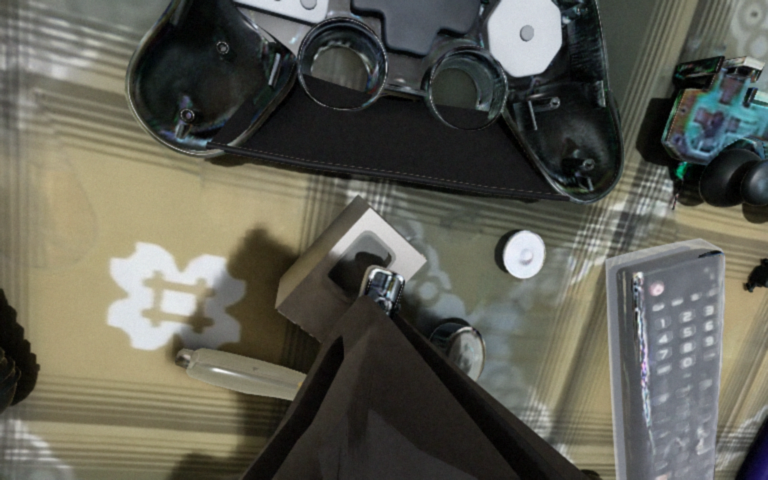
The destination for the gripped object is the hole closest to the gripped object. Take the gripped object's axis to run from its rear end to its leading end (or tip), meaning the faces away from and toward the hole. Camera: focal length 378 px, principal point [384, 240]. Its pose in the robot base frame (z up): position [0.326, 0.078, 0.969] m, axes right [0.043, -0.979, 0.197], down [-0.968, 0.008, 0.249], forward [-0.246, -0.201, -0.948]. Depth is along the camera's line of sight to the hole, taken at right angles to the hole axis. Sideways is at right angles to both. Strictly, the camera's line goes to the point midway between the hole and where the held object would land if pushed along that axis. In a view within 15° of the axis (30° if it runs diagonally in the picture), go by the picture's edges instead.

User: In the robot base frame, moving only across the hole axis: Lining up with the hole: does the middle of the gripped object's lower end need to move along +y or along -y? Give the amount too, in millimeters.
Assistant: +y, 1 mm
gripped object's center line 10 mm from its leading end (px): [385, 309]
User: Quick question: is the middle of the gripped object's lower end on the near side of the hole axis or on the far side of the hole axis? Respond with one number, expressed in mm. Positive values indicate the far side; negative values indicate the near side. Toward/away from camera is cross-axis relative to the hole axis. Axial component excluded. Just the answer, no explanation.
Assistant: +2
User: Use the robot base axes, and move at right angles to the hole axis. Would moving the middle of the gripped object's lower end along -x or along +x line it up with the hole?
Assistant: +x
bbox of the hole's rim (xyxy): [322, 231, 396, 303]
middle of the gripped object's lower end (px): [374, 298]
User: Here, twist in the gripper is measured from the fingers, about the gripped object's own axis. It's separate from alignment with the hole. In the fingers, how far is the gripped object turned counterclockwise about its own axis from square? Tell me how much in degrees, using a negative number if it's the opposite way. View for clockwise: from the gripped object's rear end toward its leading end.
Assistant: +16
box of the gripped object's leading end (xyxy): [350, 264, 398, 330]
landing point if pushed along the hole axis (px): [363, 272]
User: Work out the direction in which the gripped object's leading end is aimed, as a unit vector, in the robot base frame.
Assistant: [-0.11, 0.11, -0.99]
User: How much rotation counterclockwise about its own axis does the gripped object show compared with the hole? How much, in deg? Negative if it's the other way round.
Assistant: +23
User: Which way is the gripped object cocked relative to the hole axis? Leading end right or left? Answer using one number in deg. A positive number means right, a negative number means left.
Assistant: -8
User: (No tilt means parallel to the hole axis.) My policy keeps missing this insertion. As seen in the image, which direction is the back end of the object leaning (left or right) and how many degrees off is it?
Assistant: Right, 8 degrees
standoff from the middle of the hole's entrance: 23 mm
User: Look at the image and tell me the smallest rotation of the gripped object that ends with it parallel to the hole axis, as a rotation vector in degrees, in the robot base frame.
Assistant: [-6, -6, 0]
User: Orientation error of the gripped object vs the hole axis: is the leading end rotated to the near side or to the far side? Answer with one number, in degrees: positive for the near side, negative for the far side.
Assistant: -3
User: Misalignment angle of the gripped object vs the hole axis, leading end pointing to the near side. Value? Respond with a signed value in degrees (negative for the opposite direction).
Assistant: -3
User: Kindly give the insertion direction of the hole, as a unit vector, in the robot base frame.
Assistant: [0.00, 0.00, -1.00]
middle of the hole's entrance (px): [360, 268]
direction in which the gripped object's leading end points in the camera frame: [-0.31, -0.14, 0.94]
